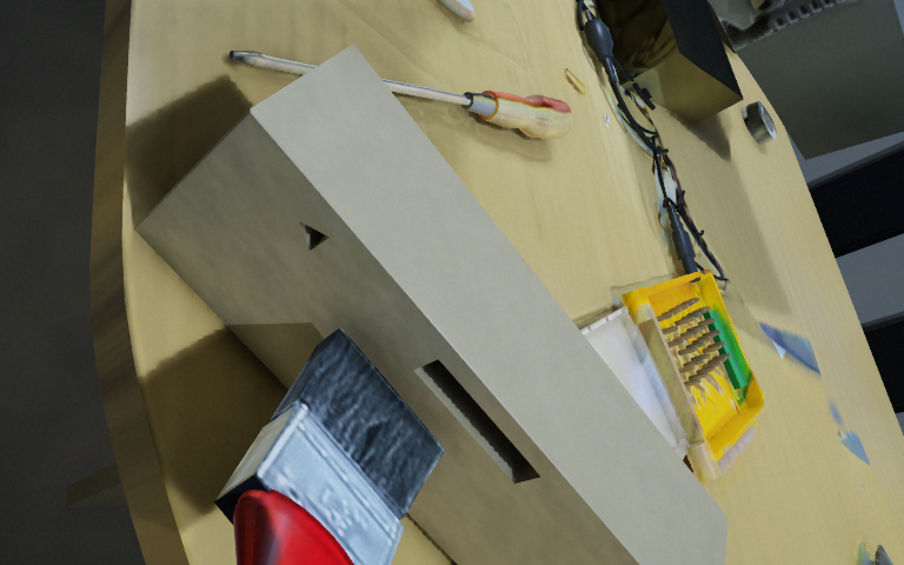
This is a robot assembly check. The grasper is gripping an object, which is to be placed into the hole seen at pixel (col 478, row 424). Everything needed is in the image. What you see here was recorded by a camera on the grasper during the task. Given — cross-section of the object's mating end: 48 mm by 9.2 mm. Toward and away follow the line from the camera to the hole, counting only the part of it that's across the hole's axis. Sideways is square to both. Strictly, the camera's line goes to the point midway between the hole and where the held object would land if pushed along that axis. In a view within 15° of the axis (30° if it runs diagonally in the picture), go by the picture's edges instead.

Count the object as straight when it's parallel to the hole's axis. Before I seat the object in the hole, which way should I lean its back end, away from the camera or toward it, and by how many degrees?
Away from the camera, by 23 degrees.

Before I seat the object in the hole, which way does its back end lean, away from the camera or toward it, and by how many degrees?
Toward the camera, by 23 degrees.

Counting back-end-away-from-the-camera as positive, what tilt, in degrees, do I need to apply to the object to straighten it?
23 degrees

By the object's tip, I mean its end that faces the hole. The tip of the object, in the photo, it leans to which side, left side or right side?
left

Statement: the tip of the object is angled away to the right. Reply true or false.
false

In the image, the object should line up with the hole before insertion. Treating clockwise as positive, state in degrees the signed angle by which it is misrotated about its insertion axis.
-2°

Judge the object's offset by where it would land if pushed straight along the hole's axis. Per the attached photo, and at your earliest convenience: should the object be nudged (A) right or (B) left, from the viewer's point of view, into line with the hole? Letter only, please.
A

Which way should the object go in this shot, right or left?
It should go right.
